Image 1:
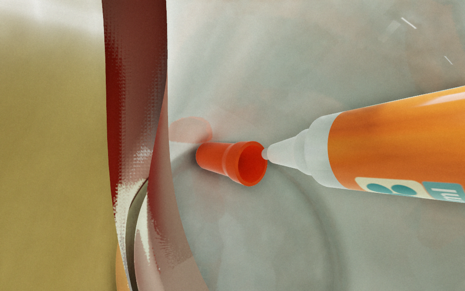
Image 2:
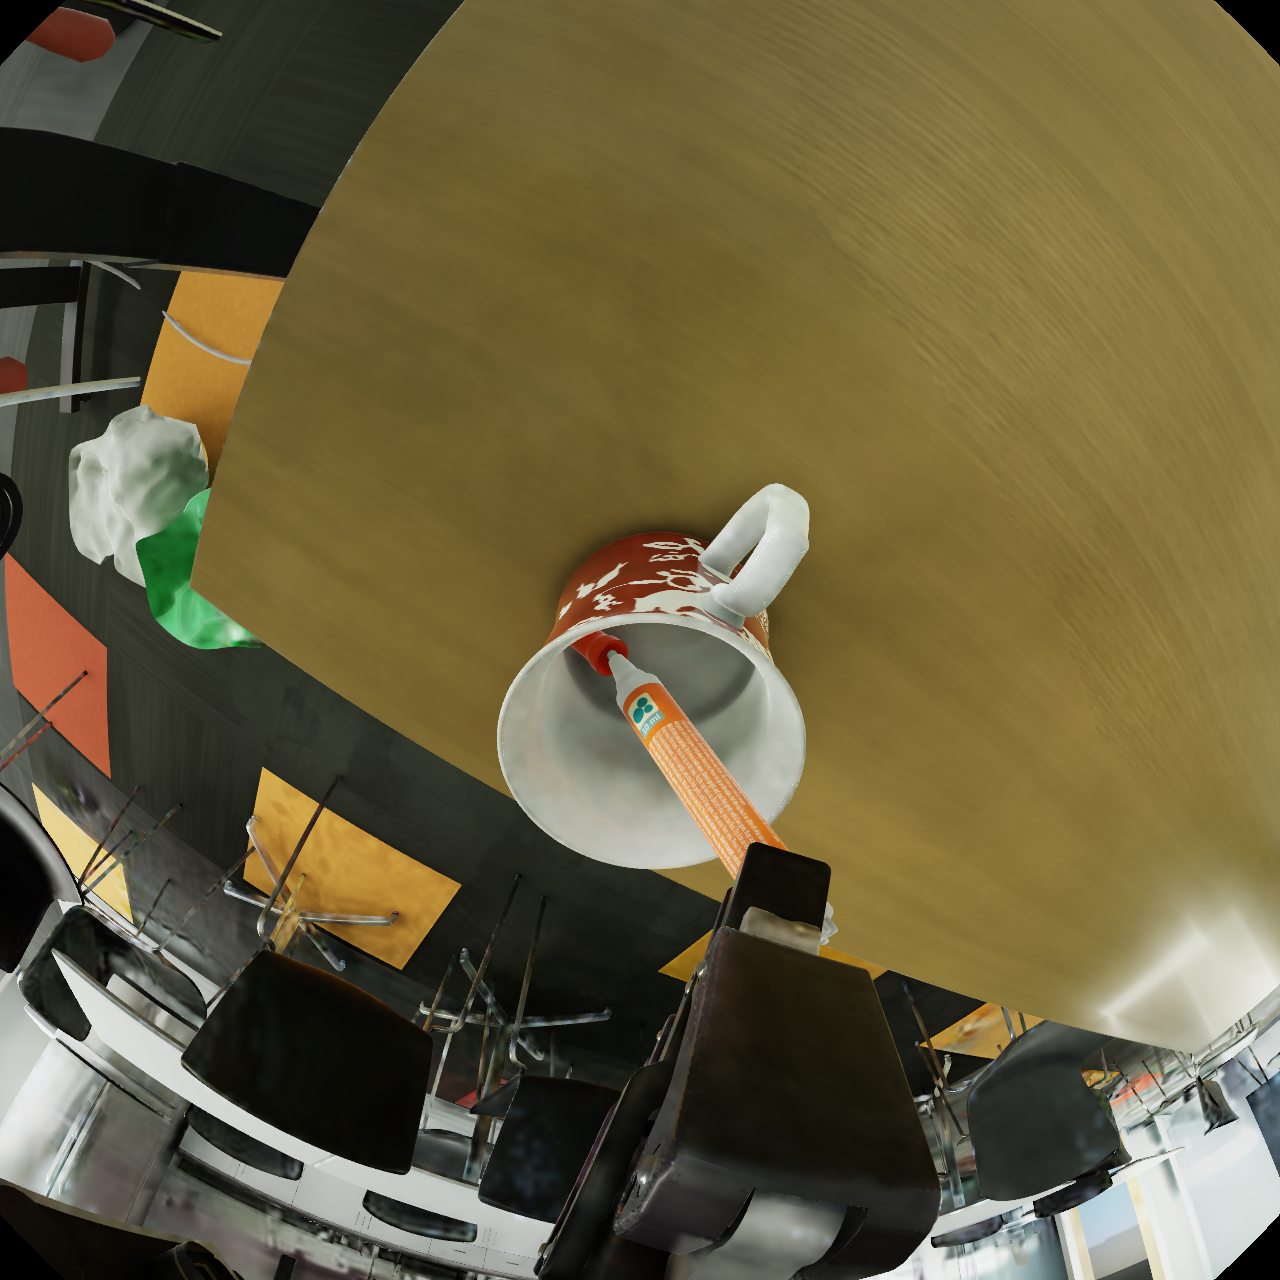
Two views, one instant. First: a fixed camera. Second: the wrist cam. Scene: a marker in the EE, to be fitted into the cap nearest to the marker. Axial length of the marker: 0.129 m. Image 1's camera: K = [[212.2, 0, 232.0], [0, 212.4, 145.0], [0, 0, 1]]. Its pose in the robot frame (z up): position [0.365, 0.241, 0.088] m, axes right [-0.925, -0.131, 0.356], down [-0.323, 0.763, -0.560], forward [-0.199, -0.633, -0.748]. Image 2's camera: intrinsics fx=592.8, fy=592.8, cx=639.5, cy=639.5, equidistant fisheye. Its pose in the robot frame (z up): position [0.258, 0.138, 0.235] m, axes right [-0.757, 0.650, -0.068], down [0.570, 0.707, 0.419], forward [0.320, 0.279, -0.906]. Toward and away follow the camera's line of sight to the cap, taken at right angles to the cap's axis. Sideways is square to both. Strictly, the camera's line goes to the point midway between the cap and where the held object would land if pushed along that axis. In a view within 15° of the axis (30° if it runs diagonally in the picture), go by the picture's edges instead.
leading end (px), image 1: (264, 154)
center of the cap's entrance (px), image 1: (252, 163)
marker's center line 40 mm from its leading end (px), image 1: (408, 147)
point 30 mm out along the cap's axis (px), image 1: (345, 181)
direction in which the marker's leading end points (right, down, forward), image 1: [-0.48, 0.06, 0.87]
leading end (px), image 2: (610, 653)
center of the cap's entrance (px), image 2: (611, 658)
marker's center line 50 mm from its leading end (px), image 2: (671, 739)
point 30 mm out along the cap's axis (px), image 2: (660, 693)
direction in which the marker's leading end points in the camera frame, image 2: [-0.42, -0.53, 0.74]
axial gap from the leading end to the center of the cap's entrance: 3 mm
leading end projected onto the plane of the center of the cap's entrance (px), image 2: (607, 650)
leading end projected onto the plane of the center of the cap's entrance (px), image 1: (258, 153)

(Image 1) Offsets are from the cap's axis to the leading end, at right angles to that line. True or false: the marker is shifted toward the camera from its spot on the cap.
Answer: False

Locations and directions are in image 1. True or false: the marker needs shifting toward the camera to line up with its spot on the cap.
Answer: True

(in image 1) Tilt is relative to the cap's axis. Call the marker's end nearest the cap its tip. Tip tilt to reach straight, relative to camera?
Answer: 12° toward the camera.

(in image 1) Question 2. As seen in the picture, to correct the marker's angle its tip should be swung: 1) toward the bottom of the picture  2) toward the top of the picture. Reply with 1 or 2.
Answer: 2

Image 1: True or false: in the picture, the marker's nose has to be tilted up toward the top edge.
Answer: True

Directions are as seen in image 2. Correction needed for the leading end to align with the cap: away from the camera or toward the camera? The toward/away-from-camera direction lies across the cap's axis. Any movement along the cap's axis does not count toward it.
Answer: away

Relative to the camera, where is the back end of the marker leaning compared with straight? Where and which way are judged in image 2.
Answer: Toward the camera

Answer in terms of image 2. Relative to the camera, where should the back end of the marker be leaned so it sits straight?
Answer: Away from the camera
